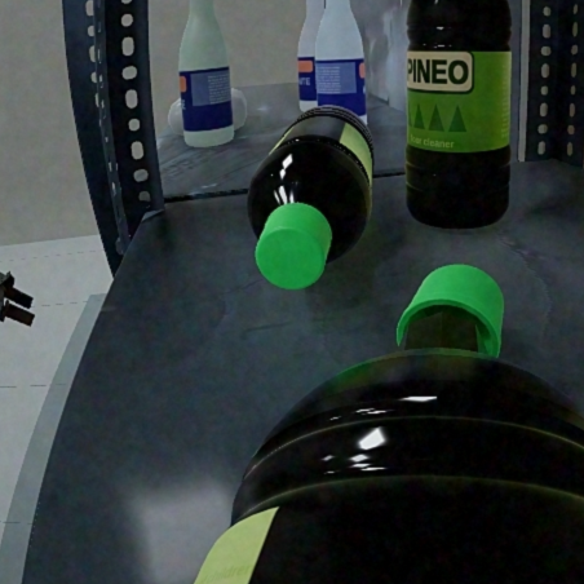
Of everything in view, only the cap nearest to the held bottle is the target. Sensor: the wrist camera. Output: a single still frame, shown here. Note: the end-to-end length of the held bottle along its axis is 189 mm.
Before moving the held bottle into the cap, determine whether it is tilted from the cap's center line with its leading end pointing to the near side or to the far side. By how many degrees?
7.2° to the far side
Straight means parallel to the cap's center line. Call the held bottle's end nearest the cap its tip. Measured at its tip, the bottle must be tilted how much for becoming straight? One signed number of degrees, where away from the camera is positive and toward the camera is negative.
-7.2°
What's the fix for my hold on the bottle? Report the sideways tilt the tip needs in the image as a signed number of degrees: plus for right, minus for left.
9.1°
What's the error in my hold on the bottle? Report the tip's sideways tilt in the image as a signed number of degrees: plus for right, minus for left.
-9.1°
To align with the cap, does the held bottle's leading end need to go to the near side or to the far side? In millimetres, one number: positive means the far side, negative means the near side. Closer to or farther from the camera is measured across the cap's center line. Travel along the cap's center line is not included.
+1.5
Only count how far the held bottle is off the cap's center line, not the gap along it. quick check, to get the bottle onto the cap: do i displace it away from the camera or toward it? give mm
away from the camera, 1.5 mm
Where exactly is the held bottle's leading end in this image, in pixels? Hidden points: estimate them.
x=442, y=351
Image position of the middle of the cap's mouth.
x=446, y=343
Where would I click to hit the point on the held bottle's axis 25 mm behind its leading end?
x=440, y=407
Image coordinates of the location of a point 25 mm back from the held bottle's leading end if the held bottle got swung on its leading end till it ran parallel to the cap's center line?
x=420, y=411
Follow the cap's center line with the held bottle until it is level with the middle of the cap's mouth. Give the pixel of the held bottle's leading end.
x=446, y=339
